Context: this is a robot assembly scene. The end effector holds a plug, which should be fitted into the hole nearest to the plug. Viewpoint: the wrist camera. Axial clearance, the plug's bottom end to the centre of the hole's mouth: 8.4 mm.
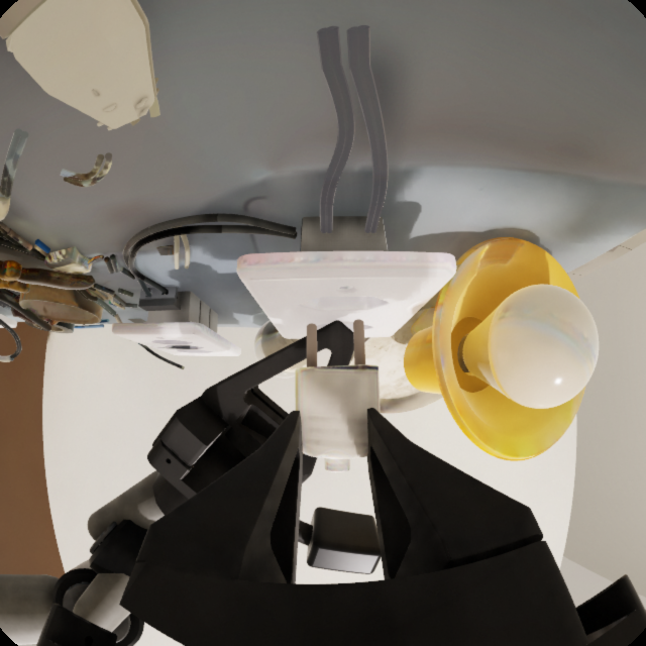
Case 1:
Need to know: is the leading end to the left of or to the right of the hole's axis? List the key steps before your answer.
Leading end at (334, 321), hole at (344, 304)
Gap along the axis ≈ 8.4 mm
Pushed straight in, it lands at (334, 302)
Its miss has a component of 10.6 px to the left
Scale that way ≈ 2.37 px/mm
Offset = 10.6 / 2.37 = 4.5 mm
Final answer: left
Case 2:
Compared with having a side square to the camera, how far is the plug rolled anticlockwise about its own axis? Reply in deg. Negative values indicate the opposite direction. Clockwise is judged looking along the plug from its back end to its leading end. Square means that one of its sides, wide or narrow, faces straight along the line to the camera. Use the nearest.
14
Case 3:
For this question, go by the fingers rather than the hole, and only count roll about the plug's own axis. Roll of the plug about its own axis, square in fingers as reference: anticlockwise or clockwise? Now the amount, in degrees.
anticlockwise, 16 degrees
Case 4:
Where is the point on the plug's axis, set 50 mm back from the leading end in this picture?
(336, 445)
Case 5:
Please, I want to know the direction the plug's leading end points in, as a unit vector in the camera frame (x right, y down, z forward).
[-0.01, -0.97, 0.24]
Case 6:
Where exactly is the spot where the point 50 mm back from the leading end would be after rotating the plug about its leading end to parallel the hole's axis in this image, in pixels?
(336, 445)
